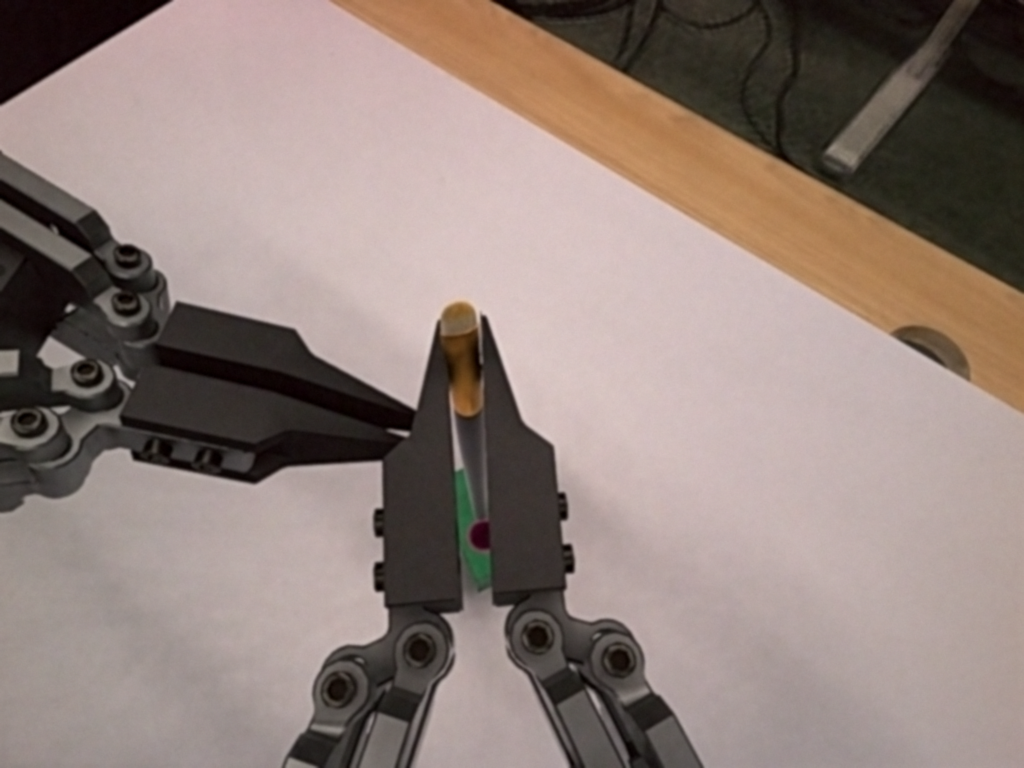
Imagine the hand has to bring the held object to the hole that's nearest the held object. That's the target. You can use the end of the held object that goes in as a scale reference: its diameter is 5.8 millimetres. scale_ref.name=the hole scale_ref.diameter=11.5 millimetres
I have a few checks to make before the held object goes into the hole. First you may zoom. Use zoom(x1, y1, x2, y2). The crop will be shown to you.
zoom(420, 460, 520, 560)
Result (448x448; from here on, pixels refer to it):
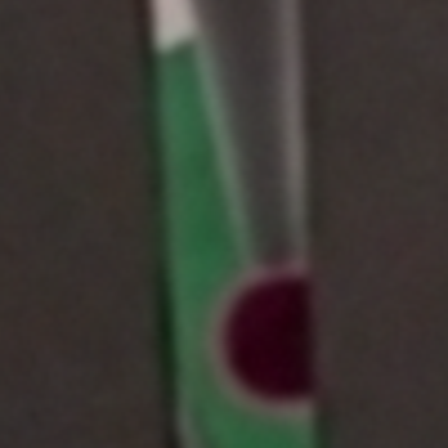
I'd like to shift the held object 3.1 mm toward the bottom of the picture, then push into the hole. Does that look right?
Yes. It's already straight, so go ahead.
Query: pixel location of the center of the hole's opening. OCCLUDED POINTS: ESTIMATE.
[285, 338]
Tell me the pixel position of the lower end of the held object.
[271, 243]
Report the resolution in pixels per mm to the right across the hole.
10.7
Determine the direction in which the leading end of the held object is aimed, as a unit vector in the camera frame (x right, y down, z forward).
[-0.02, 0.43, 0.90]
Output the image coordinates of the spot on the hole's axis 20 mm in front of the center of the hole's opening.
[282, 286]
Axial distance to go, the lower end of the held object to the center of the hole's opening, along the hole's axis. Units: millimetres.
Can't tell exactly when looking along the axis: roughly 9 to 38 mm. A side view would help.
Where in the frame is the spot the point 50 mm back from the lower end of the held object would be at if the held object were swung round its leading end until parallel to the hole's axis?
[258, 65]
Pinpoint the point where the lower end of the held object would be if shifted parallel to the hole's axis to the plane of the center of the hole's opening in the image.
[276, 304]
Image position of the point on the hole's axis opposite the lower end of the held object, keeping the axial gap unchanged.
[282, 279]
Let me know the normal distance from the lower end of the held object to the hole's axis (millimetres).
3.3 mm
